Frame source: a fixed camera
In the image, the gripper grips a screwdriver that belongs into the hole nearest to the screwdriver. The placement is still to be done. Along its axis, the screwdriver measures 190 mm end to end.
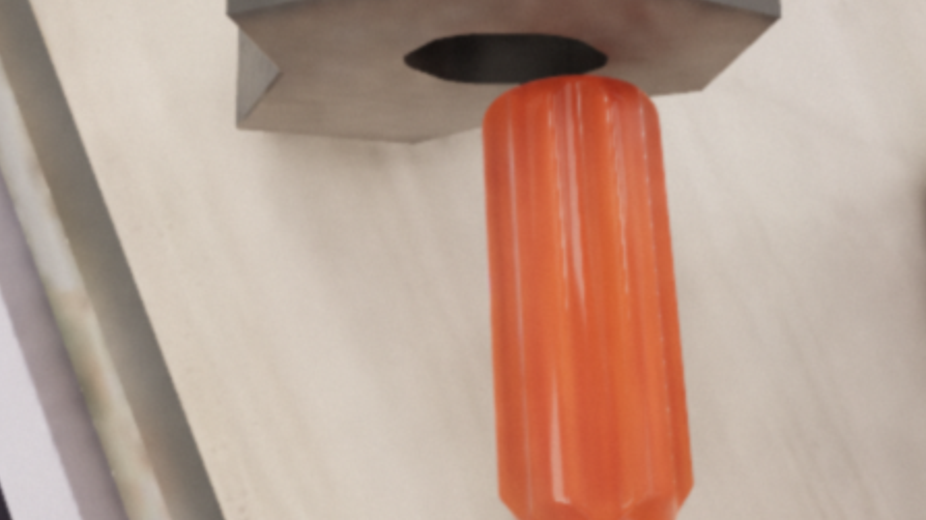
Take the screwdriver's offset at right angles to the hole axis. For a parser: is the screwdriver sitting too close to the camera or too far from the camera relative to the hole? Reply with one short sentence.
It is too far from the camera.
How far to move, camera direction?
2 mm toward the camera.
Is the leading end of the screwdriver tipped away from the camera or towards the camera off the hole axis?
Away
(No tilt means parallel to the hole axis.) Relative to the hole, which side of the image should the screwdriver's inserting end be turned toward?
Right
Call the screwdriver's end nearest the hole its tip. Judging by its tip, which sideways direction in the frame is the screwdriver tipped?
Left
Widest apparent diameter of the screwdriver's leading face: 155 px
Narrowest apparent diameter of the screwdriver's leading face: 49 px
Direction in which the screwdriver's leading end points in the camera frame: [-0.06, -0.97, 0.24]
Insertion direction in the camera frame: [-0.02, -0.99, 0.13]
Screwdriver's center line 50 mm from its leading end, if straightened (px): (574, 402)
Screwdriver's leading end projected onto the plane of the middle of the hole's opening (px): (567, 64)
